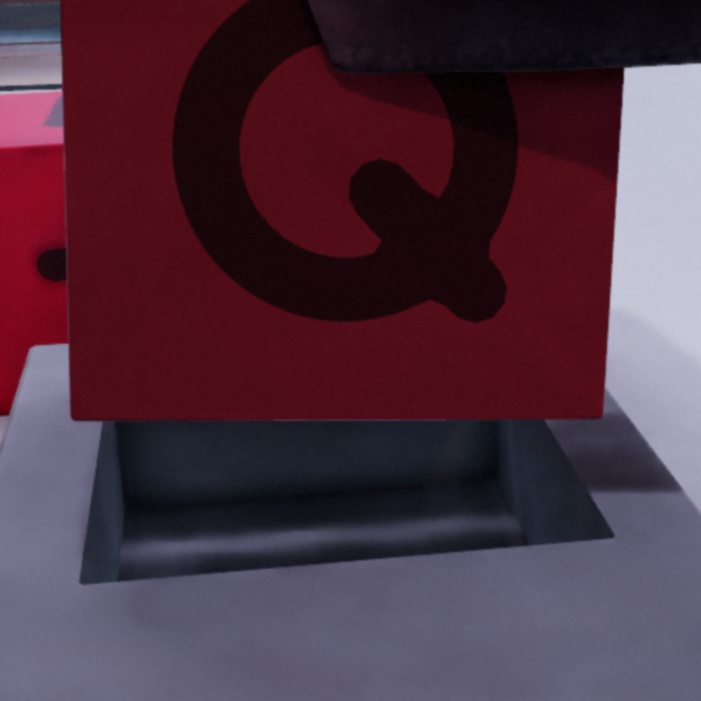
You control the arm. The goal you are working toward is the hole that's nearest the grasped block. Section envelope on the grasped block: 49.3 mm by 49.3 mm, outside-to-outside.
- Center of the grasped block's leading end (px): (322, 364)
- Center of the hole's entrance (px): (325, 444)
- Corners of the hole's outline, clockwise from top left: (109, 374), (498, 345), (616, 538), (78, 585)
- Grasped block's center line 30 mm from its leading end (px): (327, 87)
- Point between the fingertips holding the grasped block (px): (290, 39)
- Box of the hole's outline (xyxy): [78, 345, 616, 585]
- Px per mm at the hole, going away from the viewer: 3.9
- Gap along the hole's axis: 9.3 mm
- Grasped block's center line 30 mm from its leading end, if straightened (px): (310, 92)
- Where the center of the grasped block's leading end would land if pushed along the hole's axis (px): (326, 441)
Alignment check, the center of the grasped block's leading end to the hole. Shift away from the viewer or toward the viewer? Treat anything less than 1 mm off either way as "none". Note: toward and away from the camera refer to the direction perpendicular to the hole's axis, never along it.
none
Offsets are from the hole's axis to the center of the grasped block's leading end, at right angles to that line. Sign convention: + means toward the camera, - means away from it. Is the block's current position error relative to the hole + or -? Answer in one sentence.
The error is -.
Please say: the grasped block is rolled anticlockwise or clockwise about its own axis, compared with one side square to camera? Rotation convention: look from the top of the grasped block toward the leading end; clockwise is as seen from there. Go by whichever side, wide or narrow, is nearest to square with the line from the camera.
Anticlockwise
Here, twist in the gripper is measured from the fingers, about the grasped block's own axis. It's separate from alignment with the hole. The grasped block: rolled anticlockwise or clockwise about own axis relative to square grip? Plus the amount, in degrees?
Clockwise, 8°
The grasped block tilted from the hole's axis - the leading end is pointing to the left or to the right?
Left
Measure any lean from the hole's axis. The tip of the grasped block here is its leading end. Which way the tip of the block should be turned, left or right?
It should be turned to the right.
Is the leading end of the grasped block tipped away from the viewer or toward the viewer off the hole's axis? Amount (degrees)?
Toward, 10°
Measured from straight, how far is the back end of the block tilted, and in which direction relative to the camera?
10°, away from the camera
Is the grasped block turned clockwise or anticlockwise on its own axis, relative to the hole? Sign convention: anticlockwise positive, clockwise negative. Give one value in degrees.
-1
